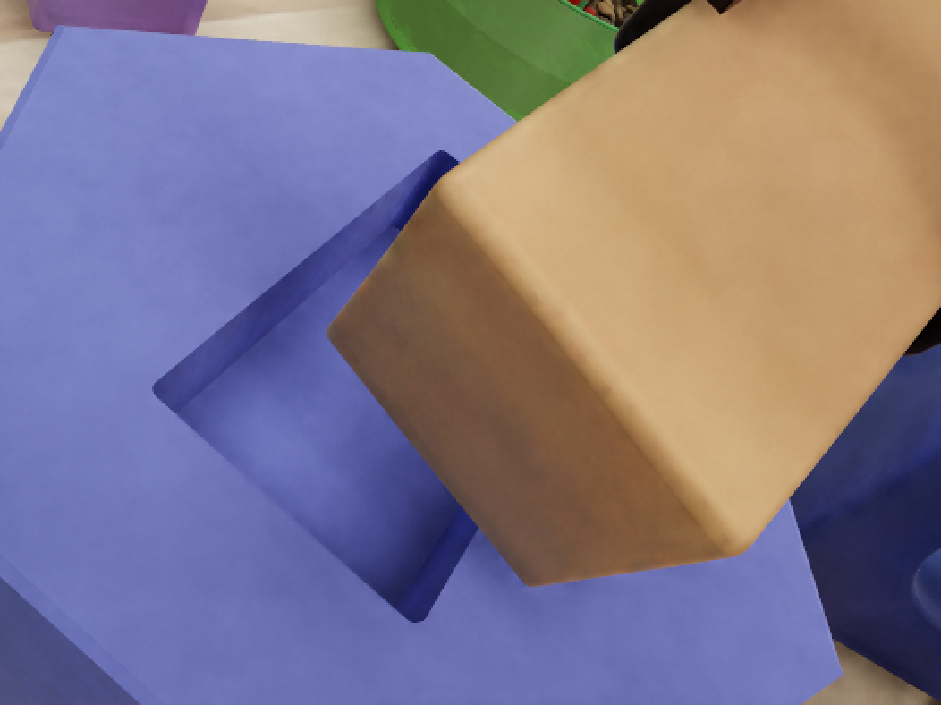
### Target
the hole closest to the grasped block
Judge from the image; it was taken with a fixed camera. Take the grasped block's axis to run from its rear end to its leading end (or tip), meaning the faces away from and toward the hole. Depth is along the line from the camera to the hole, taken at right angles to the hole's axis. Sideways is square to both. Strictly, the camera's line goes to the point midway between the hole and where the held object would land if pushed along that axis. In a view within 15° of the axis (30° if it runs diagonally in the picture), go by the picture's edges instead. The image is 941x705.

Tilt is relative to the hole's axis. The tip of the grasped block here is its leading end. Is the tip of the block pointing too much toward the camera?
No
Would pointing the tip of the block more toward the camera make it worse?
No
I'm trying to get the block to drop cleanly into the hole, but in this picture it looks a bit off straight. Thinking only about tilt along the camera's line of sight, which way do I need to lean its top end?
Away from the camera
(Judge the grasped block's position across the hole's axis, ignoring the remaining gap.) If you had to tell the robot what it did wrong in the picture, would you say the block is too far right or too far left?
I'd say it's too far right.
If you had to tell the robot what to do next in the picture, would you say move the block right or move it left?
I'd say move it left.
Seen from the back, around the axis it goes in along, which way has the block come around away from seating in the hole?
Clockwise
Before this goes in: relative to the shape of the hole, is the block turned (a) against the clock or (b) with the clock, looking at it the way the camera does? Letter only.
b
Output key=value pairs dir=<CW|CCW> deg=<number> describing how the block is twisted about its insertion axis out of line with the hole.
dir=CW deg=9
